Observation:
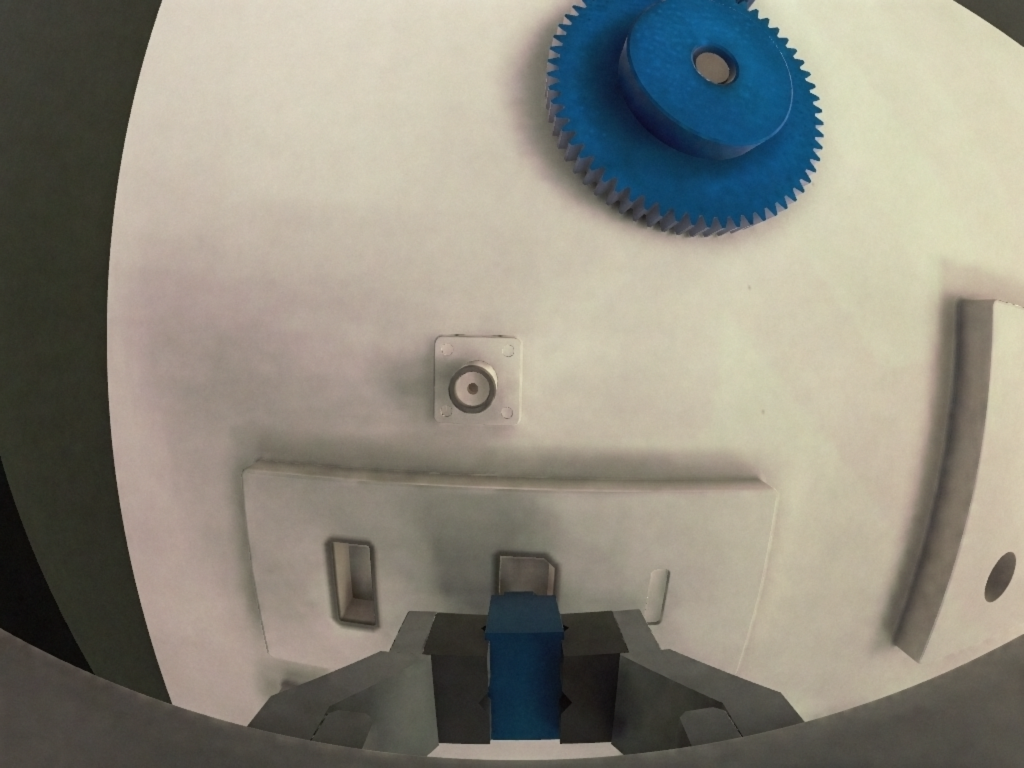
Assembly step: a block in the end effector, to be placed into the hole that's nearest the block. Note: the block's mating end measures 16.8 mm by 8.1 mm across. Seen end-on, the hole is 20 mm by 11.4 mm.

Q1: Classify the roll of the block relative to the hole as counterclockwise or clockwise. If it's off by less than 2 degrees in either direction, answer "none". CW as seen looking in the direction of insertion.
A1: counterclockwise
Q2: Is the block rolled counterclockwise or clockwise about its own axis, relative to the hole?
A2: counterclockwise
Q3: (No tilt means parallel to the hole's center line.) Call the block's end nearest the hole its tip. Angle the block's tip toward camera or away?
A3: toward
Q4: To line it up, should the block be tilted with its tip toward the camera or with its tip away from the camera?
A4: Tilt it 10° with its tip toward the camera.
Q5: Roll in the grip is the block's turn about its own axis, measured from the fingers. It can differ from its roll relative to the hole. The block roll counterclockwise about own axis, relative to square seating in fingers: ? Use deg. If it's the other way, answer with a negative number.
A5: 1
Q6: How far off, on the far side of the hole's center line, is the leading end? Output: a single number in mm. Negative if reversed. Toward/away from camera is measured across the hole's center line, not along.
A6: 4.4
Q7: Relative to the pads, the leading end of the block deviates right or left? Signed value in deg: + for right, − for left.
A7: 0
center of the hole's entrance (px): [525, 598]
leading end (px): [524, 627]
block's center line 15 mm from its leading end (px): [525, 660]
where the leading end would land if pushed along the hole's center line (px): [523, 616]
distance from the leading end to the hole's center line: 4.4 mm
